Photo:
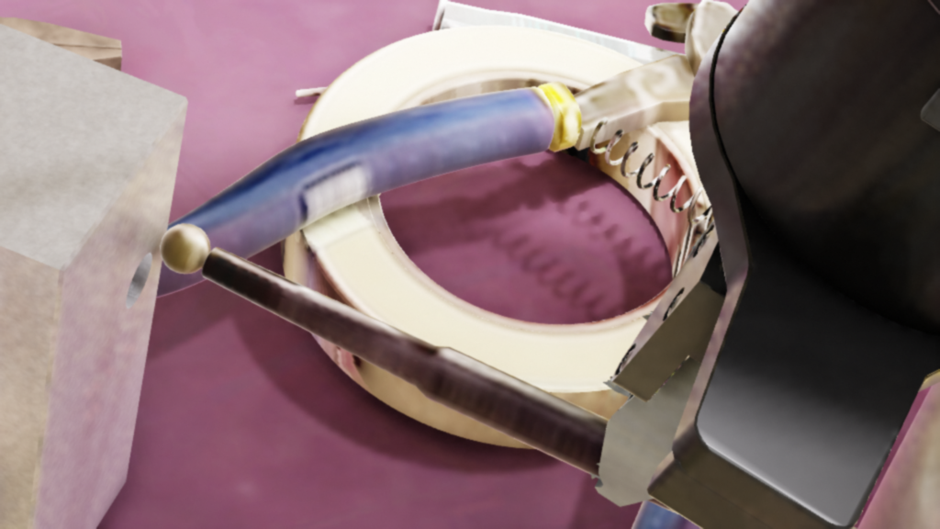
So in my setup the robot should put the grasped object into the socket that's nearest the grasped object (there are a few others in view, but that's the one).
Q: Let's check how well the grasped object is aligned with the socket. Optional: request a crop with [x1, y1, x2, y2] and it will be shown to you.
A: [110, 110, 330, 330]
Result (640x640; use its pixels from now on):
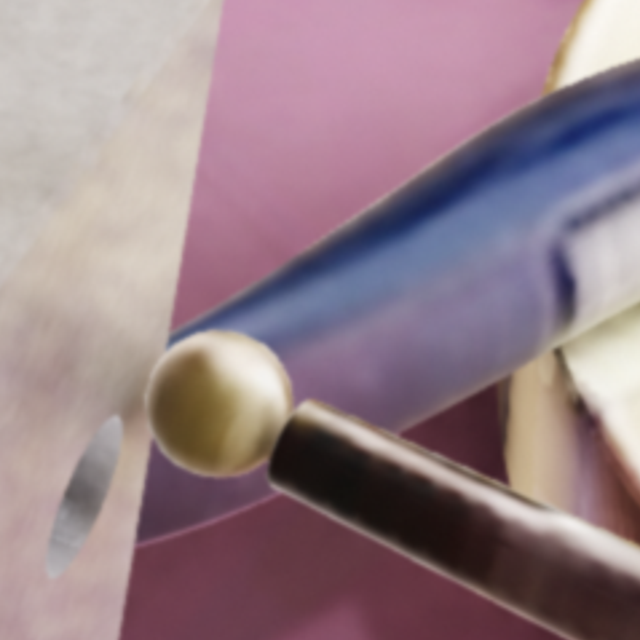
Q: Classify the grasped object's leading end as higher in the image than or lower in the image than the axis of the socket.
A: higher
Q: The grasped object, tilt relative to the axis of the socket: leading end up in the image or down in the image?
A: up
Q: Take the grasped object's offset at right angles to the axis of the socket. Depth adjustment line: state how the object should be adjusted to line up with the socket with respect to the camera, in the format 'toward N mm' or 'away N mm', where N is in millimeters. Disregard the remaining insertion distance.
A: toward 4.5 mm
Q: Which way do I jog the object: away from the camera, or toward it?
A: toward
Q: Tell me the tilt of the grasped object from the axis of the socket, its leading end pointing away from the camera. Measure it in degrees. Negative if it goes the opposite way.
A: 1.1
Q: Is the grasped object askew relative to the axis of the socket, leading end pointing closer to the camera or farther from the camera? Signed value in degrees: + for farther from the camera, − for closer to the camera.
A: 1.1
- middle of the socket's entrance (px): [84, 497]
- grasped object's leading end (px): [154, 373]
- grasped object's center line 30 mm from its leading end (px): [565, 568]
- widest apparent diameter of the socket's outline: 175 px
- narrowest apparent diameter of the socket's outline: 40 px
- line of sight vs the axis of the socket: 76.9 degrees
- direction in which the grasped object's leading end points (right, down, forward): [-0.90, -0.42, 0.13]
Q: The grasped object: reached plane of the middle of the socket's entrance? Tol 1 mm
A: yes
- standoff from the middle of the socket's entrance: 0.1 mm
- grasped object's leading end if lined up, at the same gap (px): [86, 497]
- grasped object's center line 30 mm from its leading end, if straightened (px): [578, 544]
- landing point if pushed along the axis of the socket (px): [152, 372]
